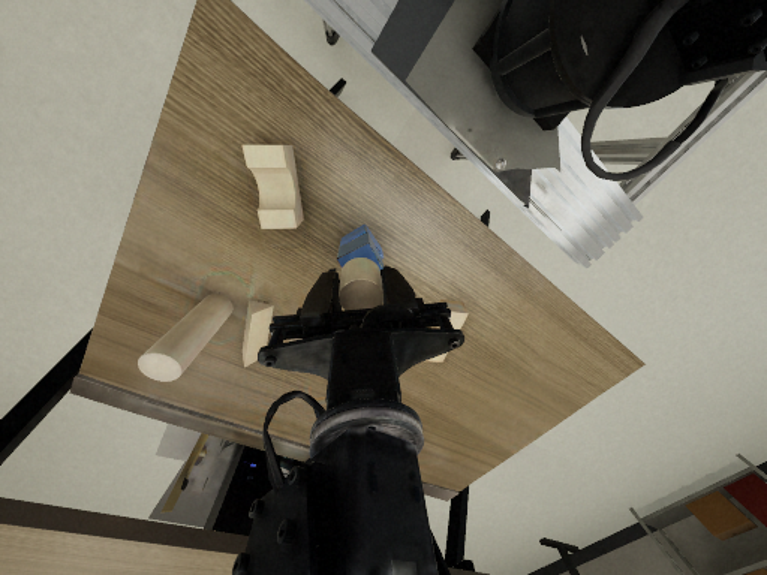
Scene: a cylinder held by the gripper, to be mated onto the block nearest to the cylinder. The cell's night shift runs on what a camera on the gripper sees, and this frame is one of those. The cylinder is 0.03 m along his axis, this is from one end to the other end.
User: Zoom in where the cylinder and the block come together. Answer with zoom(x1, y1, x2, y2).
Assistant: zoom(290, 160, 440, 310)
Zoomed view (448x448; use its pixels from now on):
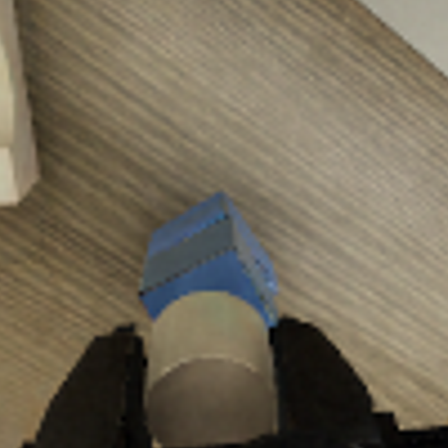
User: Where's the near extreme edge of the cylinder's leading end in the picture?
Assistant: [208, 290]
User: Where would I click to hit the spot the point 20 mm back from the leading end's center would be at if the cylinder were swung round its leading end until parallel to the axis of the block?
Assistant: [211, 380]
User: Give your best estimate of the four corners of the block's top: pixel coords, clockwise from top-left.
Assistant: [132, 296], [235, 244], [285, 337], [188, 384]
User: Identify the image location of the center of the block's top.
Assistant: [210, 317]
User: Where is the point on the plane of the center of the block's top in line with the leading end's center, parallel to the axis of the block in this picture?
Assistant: [209, 319]
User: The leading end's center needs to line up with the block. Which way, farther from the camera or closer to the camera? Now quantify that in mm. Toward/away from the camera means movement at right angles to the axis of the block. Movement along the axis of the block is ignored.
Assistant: 0.5 mm closer
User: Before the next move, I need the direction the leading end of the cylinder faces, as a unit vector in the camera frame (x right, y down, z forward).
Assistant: [-0.09, -0.55, 0.83]
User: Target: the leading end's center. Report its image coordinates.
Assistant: [210, 343]
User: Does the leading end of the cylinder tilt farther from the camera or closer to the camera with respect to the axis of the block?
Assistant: Closer
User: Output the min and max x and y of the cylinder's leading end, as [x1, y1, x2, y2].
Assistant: [150, 290, 269, 392]
